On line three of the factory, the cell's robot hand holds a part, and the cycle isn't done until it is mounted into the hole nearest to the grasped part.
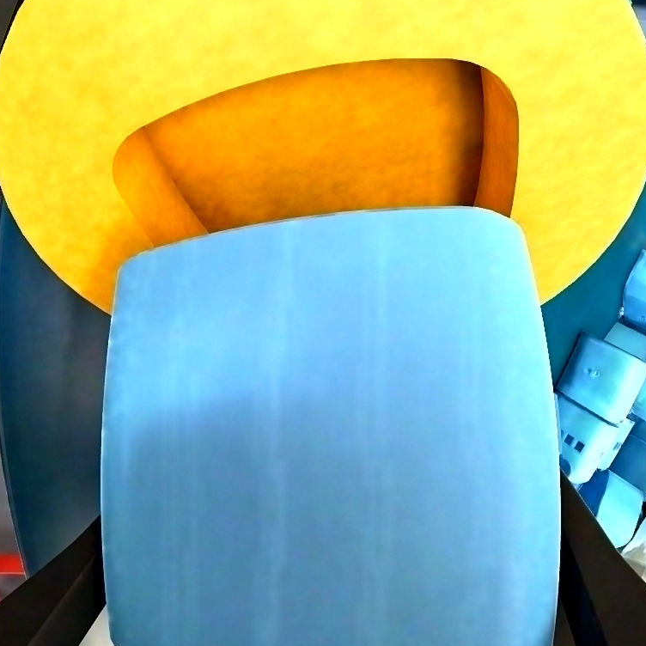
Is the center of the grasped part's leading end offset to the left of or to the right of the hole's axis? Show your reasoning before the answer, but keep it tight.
Leading end at (332, 304), hole at (332, 235)
Gap along the axis ≈ 10.9 mm
Pushed straight in, it lands at (330, 263)
Its miss has a component of 3.5 px to the left
Scale that way ≈ 4.55 px/mm
Offset = 3.5 / 4.55 = 0.8 mm
Answer: Left
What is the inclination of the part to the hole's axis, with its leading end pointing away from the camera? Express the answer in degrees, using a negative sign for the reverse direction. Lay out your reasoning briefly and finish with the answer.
If it were straight, the part would be seen about 59° from end-on
It's seen about 70° from end-on
Its tail end leans 70 - 59 = 11° further from the camera, so its leading end points nearer to the camera
Answer: -11
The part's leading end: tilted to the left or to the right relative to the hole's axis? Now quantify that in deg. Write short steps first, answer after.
Leading end at (332, 304)
50 mm back along its center line: (339, 543)
If it were straight, that would be at (341, 550)
The difference has a component of 2.4 px to the left
At about 5.33 px/mm, that's 2.4 / 5.33 = 0.5 mm
Its tail end leans asin(0.5 / 50) = 1° that way, so its leading end points to the right
Answer: Right, 1°
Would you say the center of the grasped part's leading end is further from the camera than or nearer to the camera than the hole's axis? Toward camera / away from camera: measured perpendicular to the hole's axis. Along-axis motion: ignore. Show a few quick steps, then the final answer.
Leading end at (332, 304), hole at (332, 235)
Gap along the axis ≈ 10.9 mm
Pushed straight in, it lands at (330, 263)
Its miss has a component of 27.6 px further from the camera
Scale that way ≈ 2.8 px/mm
Offset = 27.6 / 2.8 = 9.9 mm
Answer: Further
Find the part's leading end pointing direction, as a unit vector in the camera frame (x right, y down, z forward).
[-0.02, -0.95, 0.30]
